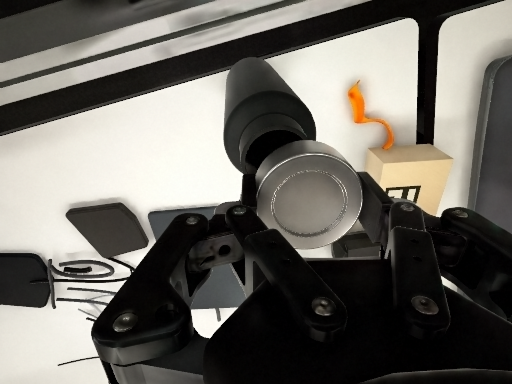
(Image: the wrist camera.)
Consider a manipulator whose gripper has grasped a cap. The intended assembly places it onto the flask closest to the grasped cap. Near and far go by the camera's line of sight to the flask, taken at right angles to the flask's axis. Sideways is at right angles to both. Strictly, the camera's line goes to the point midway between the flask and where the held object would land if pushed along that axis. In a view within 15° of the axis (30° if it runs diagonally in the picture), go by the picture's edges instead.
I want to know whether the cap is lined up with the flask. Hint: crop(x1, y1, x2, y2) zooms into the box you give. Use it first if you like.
crop(200, 60, 410, 270)
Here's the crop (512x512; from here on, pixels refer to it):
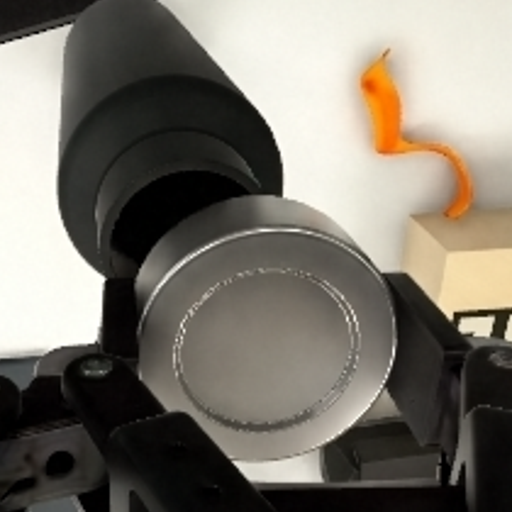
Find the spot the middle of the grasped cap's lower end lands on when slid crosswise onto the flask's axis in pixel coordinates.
[206, 299]
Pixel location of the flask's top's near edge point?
[157, 166]
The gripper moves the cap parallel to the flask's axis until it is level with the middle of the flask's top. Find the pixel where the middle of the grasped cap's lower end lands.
[227, 259]
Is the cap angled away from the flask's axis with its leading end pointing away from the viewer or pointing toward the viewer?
Away
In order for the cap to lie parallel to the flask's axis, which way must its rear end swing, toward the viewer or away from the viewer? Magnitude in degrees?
Away, 5.3°
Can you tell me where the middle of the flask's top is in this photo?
[189, 248]
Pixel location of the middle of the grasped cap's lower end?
[249, 311]
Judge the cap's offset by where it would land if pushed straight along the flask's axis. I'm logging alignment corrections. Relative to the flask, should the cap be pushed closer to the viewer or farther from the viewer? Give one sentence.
It should be pushed closer to the viewer.
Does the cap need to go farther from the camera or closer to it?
Closer to the camera, by 7 mm.
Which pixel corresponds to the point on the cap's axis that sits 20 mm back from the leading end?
[265, 350]
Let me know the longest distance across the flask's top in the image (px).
183 px
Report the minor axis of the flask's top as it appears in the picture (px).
164 px
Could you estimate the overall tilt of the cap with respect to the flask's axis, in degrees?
5.5°
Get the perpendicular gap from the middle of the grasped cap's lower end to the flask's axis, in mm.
11 mm
